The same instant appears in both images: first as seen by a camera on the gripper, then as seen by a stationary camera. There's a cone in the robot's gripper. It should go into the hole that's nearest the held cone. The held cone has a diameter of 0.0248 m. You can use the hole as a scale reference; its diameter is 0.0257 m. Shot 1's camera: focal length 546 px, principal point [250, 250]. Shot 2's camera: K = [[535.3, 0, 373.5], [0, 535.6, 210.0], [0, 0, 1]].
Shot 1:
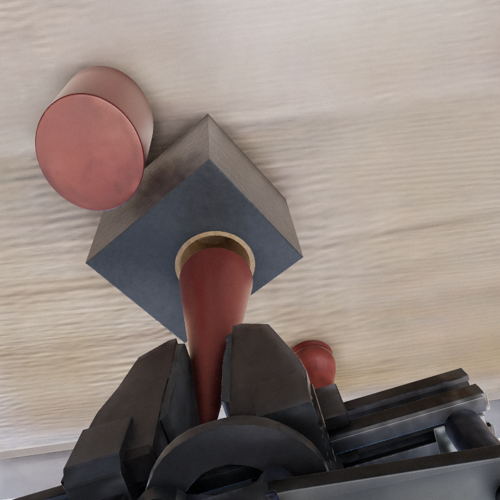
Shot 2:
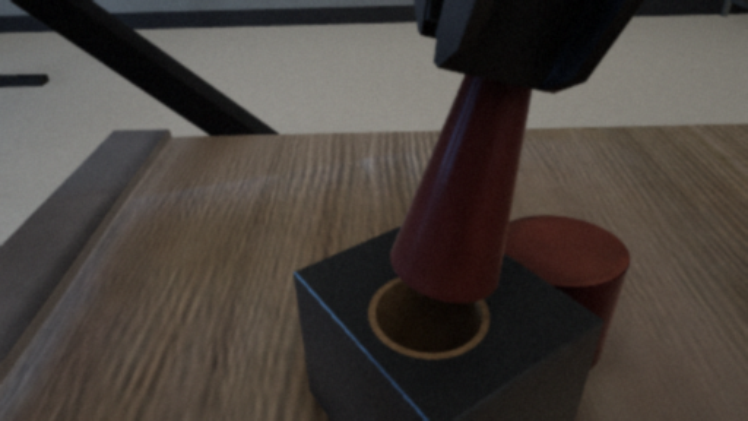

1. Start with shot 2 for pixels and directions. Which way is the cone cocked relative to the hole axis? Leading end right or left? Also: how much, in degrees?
Left, 10°
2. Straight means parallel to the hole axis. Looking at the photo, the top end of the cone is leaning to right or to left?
right
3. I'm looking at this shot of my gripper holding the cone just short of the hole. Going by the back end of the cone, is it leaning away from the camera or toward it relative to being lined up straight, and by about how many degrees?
Away from the camera, 3°
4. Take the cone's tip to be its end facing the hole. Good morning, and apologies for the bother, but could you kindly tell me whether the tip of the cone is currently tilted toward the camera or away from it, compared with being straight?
Toward
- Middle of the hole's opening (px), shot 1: [215, 266]
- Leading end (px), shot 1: [216, 281]
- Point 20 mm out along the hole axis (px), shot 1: [216, 298]
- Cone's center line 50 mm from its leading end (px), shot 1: [211, 361]
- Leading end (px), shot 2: [444, 266]
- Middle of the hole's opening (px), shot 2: [428, 311]
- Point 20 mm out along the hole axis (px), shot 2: [431, 245]
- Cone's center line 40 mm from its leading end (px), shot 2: [493, 99]
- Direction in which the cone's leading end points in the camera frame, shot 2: [-0.16, 0.83, 0.53]
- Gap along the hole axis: 14.4 mm
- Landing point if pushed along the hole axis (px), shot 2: [441, 312]
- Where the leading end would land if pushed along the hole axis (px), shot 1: [215, 259]
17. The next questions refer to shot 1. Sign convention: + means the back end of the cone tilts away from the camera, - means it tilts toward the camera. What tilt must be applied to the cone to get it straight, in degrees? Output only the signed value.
+11
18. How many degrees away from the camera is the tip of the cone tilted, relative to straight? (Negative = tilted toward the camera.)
11°
